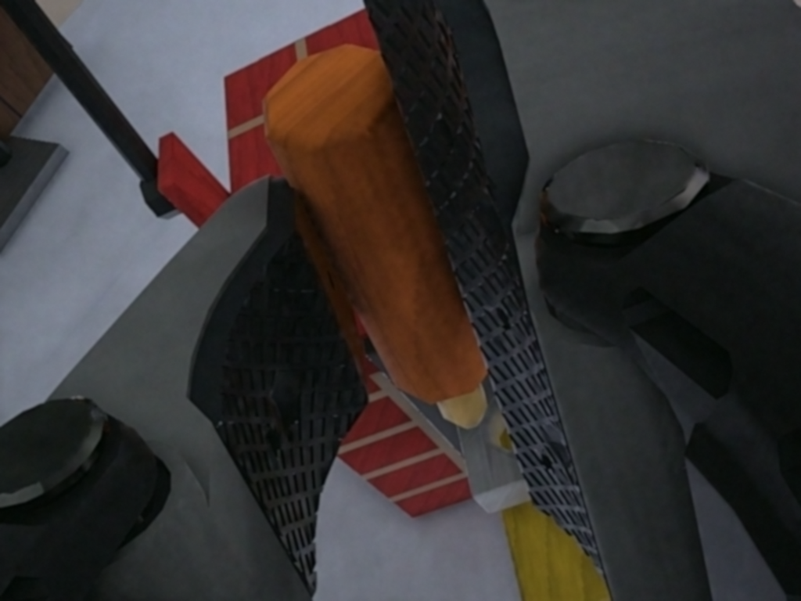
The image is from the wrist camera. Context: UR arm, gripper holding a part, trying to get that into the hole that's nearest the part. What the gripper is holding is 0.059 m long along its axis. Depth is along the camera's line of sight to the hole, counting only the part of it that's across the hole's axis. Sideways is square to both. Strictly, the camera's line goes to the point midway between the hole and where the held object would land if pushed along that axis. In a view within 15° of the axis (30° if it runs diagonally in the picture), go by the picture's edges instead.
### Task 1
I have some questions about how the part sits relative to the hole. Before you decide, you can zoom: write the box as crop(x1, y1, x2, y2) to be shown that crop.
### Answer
crop(290, 270, 600, 580)
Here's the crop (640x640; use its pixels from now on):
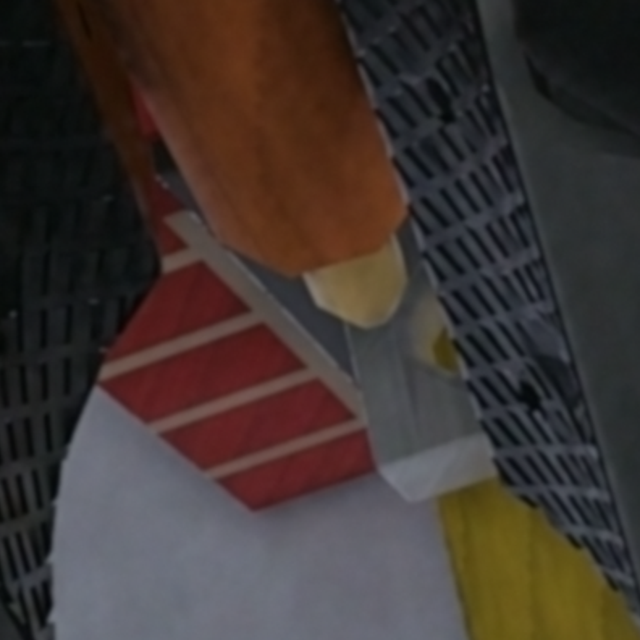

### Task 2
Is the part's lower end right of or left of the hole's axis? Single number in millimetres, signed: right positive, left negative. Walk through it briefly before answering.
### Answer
Leading end at (371, 307), hole at (457, 314)
Gap along the axis ≈ 6.0 mm
Pushed straight in, it lands at (402, 342)
Its miss has a component of 60.2 px left
Scale that way ≈ 14.61 px/mm
Offset = 60.2 / 14.61 = 4.1 mm
Final answer: -4.1

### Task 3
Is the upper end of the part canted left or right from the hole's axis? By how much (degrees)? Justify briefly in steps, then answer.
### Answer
Leading end at (371, 307)
30 mm back along its center line: (254, 34)
If it were straight, that would be at (177, 84)
The difference has a component of 91.1 px right
At about 18.45 px/mm, that's 91.1 / 18.45 = 4.9 mm
Its upper end leans asin(4.9 / 30) = 9° that way, so its leading end points left
Final answer: 9° right

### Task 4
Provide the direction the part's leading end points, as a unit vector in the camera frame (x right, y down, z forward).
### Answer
[0.27, 0.59, 0.76]

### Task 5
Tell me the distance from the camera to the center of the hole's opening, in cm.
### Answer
13.2 cm
